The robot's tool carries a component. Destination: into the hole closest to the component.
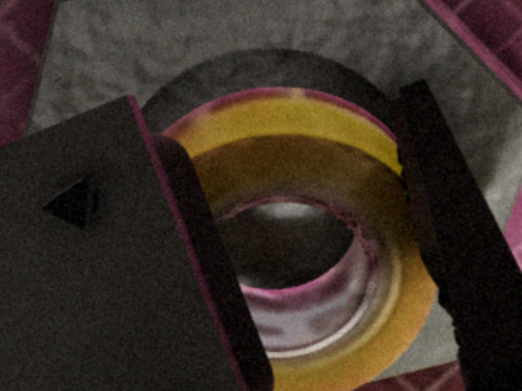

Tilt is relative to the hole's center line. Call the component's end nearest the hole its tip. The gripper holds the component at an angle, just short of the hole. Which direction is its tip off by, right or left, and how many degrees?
Left, 2 degrees
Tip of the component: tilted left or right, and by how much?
Left by 2°
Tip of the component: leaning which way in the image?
Left
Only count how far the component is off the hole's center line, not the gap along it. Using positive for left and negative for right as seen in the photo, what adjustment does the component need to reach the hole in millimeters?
+1.0 mm
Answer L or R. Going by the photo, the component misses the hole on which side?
R
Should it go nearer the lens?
Yes
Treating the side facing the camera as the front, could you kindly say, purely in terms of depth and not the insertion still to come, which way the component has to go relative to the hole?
Toward the front
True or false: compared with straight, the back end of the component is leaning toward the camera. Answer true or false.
false
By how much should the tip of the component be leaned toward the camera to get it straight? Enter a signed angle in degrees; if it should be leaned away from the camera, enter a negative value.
-4°
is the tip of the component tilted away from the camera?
no
